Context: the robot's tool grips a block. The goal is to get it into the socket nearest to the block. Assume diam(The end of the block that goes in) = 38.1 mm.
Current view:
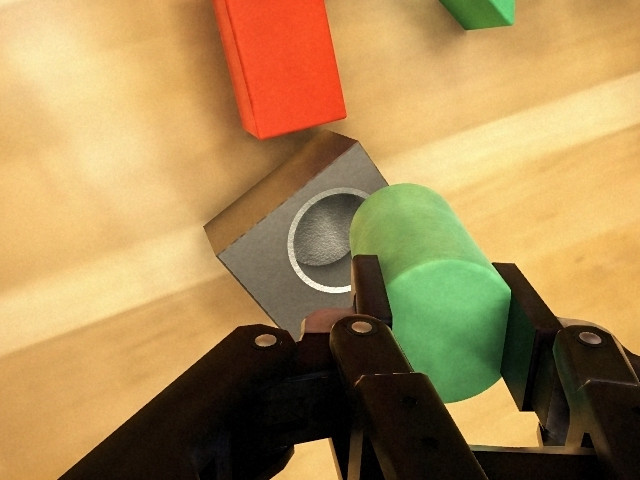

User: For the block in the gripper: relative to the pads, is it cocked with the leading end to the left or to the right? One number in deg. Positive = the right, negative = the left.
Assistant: 0.2
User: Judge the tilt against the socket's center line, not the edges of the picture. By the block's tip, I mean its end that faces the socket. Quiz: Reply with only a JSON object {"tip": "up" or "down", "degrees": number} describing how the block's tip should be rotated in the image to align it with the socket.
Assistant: {"tip": "down", "degrees": 3.6}
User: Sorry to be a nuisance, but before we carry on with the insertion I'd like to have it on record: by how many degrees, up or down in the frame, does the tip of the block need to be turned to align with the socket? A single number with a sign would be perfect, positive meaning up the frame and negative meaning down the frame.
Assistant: -3.6°
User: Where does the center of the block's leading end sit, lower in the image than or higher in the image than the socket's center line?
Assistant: higher
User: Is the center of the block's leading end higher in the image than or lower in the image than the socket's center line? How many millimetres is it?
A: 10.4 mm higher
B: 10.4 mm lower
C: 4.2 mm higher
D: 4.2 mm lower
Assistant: A
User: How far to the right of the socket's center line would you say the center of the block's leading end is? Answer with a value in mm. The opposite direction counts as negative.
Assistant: 12.4
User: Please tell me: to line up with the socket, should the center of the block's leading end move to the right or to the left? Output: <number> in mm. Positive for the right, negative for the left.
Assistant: -12.4
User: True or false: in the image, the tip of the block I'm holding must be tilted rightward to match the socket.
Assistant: False
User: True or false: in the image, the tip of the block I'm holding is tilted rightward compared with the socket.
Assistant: True
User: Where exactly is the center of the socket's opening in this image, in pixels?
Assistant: (340, 241)
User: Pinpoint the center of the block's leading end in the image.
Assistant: (403, 235)
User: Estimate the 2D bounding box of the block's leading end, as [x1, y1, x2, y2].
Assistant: [349, 182, 457, 284]
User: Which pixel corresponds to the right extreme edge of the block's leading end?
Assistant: (457, 236)
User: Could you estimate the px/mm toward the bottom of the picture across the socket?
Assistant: 2.4
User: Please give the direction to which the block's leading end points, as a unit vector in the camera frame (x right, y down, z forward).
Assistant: [0.00, -0.33, 0.94]
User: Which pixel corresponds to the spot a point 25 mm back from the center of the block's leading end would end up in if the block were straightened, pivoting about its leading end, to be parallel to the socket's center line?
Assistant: (434, 255)
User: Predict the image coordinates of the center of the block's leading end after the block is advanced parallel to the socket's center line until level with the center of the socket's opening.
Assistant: (370, 213)
